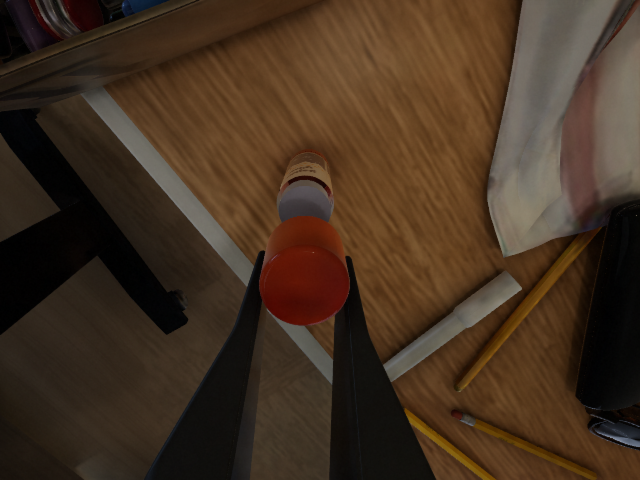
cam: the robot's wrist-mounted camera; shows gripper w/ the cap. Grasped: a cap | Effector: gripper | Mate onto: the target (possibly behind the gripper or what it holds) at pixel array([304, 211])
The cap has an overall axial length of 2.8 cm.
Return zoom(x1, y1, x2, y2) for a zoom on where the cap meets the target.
zoom(240, 160, 400, 320)
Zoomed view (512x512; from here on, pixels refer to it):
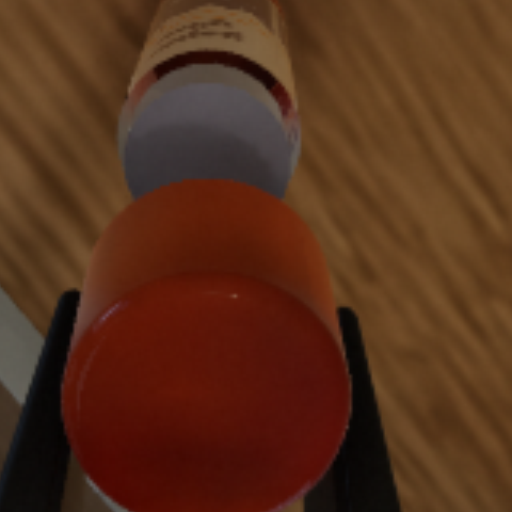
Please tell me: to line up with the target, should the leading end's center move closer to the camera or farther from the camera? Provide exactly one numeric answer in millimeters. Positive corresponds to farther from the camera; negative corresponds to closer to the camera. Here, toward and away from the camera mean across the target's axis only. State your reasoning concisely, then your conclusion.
Leading end at x=207, y=294, target at x=207, y=164
Gap along the axis ≈ 31.6 mm
Pushed straight on, it lands at x=209, y=200
Its miss has a component of 36.0 px farther from the camera
Scale that way ≈ 7.26 px/mm
Offset = 36.0 / 7.26 = 5.0 mm
Final answer: -5.0
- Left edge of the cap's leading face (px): x=84, y=292
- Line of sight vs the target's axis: 17°
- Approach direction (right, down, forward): [-0.03, -0.36, 0.93]
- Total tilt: 1°
